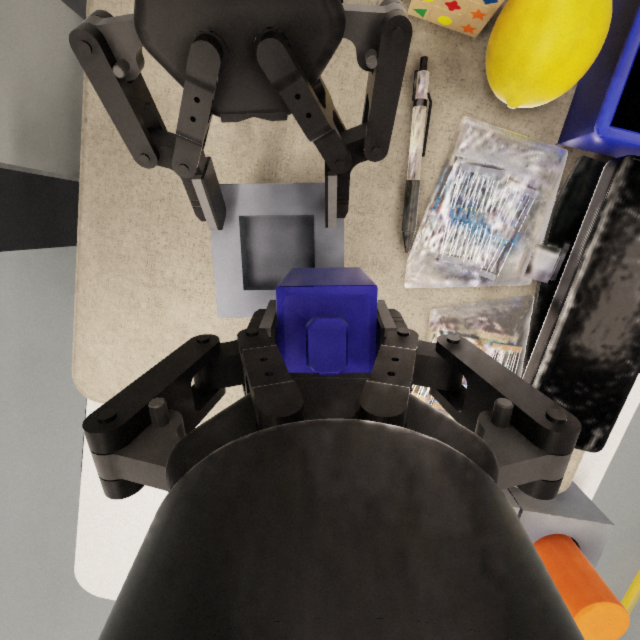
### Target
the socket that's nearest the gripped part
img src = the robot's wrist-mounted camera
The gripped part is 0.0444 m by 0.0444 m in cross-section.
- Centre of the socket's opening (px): (277, 253)
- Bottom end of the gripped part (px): (326, 301)
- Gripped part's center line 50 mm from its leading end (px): (326, 320)
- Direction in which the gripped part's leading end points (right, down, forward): [0.01, -0.24, 0.97]
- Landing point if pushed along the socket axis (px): (326, 297)

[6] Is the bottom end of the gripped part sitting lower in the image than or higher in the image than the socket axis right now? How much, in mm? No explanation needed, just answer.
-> Lower, 30.0 mm

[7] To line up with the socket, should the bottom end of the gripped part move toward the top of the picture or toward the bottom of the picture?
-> Up

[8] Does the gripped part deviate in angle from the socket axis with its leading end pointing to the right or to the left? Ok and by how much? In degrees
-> Left, 1°

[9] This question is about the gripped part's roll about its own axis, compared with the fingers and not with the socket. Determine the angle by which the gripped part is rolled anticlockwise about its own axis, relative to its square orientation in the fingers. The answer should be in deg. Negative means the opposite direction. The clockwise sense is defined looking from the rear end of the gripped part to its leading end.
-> +1
